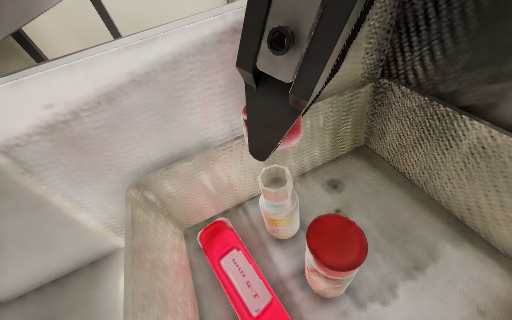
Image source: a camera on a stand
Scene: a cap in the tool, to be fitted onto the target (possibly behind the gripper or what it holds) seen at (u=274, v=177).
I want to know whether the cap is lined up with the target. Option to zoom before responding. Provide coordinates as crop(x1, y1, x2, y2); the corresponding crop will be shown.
crop(200, 70, 330, 200)
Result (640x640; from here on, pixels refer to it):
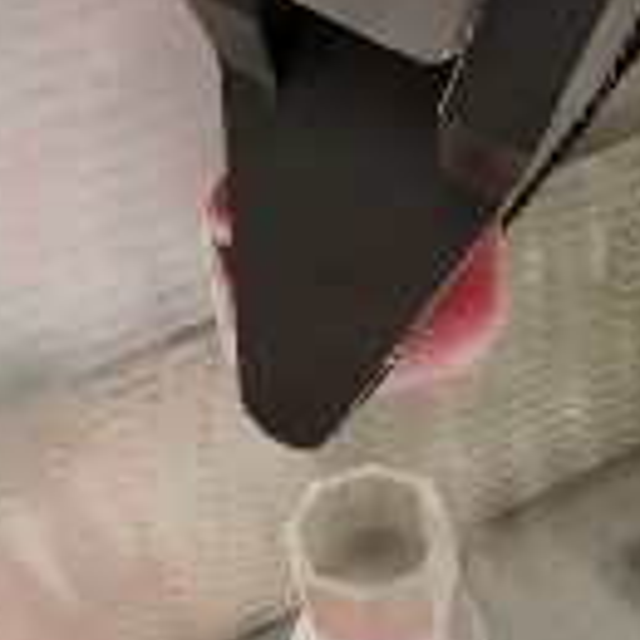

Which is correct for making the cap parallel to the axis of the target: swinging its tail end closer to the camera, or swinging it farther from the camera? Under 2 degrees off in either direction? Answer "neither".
Closer

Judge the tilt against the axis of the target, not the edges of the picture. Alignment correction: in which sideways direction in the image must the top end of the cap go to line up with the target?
Left

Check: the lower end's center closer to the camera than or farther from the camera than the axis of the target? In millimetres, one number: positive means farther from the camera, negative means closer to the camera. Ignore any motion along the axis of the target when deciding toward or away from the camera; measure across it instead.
-0.8
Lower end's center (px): (359, 329)
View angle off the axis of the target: 37 degrees
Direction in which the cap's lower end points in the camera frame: [0.11, 0.84, 0.54]
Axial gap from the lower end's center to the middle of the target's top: 28.4 mm
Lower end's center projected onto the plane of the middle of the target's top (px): (388, 531)
